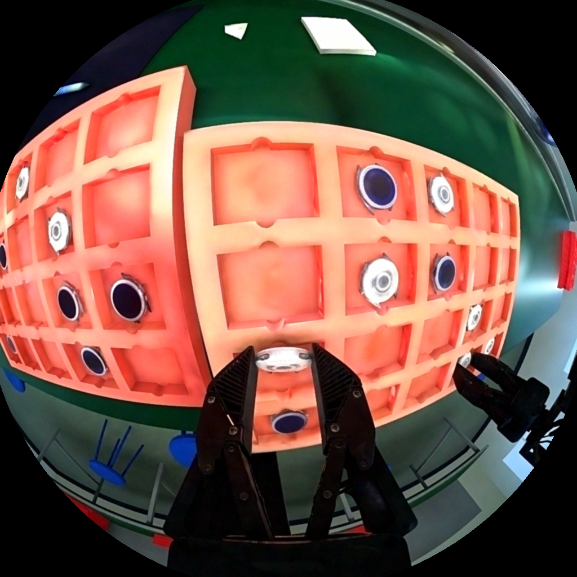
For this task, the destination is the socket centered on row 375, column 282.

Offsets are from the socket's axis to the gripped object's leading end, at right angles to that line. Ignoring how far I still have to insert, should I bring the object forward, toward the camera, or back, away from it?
I should bring it back.
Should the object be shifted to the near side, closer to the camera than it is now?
No
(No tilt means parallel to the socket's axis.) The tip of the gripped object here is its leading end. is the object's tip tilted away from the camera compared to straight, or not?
no
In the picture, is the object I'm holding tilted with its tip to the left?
No
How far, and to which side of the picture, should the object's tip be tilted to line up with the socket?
11.2° to the left
